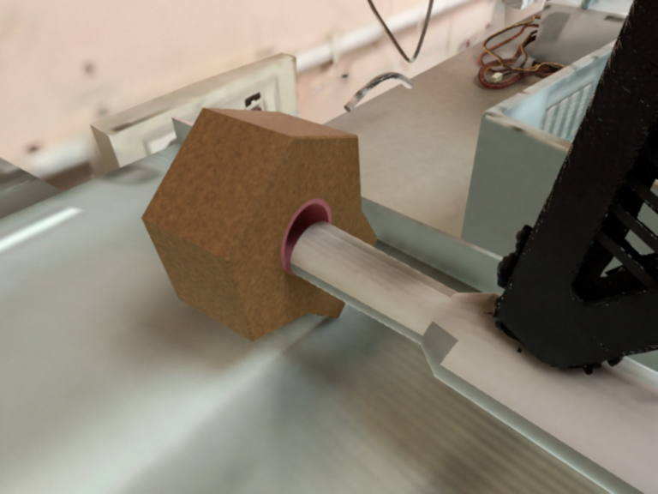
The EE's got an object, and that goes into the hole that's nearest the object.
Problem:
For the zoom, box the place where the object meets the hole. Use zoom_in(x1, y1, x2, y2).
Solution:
zoom_in(230, 110, 540, 420)
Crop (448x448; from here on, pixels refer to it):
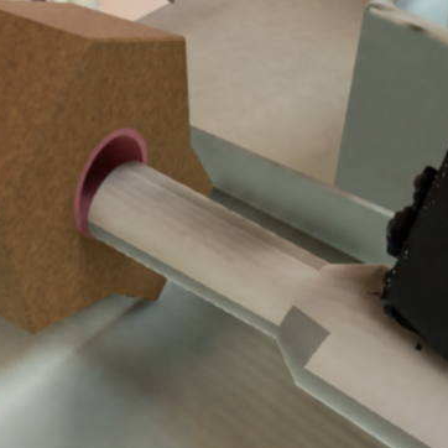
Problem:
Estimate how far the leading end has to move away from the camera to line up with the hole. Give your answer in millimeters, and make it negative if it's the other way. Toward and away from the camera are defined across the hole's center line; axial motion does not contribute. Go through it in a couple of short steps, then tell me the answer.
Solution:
Leading end at (117, 199), hole at (113, 182)
Gap along the axis ≈ 2.5 mm
Pushed straight in, it lands at (106, 194)
Its miss has a component of 1.2 px closer to the camera
Scale that way ≈ 2.63 px/mm
Offset = 1.2 / 2.63 = 0.5 mm
=> 0.5
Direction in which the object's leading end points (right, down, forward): [-0.77, -0.43, 0.46]
